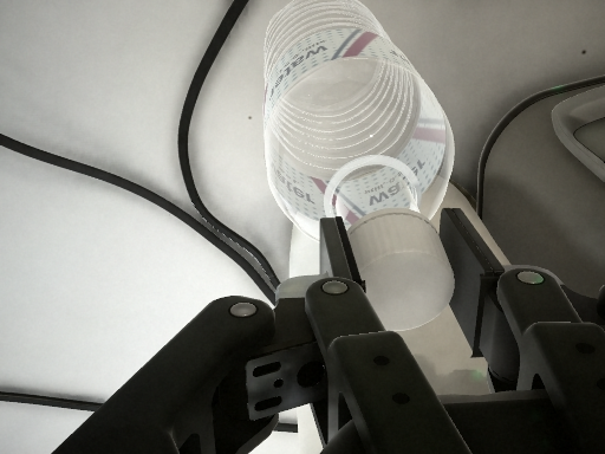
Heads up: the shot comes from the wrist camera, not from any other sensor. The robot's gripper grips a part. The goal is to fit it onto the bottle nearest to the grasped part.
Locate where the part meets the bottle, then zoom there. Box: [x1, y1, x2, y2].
[310, 150, 480, 320]
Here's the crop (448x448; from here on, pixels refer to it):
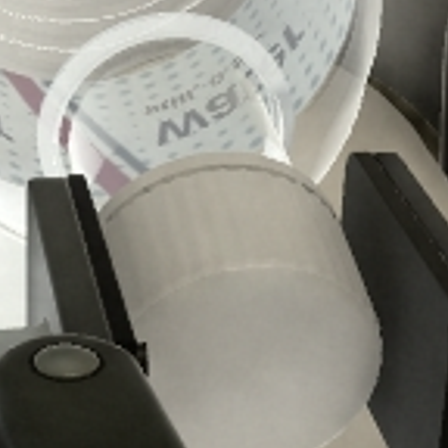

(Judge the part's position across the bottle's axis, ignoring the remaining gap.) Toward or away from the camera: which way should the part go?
Toward the camera

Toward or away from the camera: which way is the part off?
Away from the camera

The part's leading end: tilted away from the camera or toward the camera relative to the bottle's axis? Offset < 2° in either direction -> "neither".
Toward
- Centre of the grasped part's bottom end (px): (209, 262)
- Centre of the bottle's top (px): (190, 211)
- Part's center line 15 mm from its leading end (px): (238, 357)
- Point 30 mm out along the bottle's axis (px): (248, 386)
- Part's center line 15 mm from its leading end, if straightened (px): (236, 346)
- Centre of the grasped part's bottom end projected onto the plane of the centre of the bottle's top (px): (206, 253)
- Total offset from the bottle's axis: 5.5 mm
